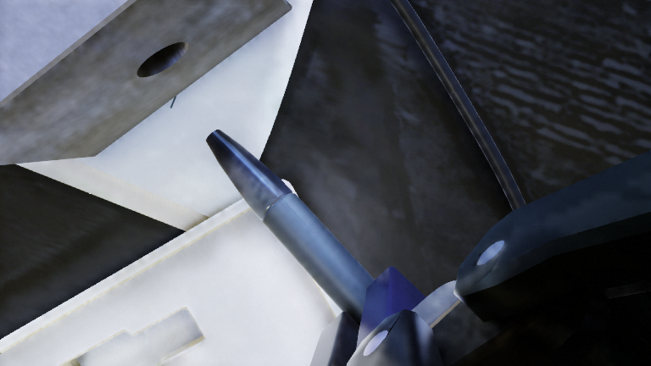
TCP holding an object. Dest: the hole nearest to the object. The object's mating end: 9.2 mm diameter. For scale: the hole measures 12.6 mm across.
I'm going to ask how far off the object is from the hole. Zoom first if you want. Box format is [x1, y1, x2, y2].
[90, 20, 380, 310]
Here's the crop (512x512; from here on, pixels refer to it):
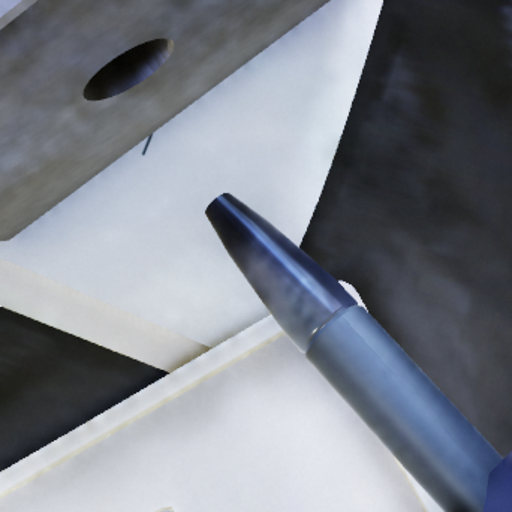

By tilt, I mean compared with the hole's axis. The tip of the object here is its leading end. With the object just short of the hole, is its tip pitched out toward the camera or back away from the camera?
Back away from the camera

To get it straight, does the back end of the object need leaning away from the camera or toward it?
Away from the camera

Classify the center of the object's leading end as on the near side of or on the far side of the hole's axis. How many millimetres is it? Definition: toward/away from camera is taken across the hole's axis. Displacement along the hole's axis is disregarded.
far side, 2.6 mm

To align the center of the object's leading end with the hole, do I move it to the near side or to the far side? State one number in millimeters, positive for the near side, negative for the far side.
2.6

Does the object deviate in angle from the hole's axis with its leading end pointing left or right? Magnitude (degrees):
left, 8°

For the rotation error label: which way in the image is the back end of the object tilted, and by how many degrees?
Right, 8°

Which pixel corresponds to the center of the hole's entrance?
(129, 70)

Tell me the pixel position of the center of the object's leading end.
(218, 204)

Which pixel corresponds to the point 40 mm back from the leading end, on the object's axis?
(436, 444)

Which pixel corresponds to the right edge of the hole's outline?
(173, 42)

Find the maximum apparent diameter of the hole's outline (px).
105 px

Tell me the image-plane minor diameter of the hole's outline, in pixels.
34 px

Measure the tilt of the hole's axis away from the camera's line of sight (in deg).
72°

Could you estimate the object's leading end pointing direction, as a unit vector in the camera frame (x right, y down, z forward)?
[-0.67, -0.71, 0.19]

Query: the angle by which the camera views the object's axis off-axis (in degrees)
68°

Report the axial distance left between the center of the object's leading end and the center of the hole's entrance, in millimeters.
19.0 mm

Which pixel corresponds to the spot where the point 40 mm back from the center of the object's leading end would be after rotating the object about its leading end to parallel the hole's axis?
(399, 471)
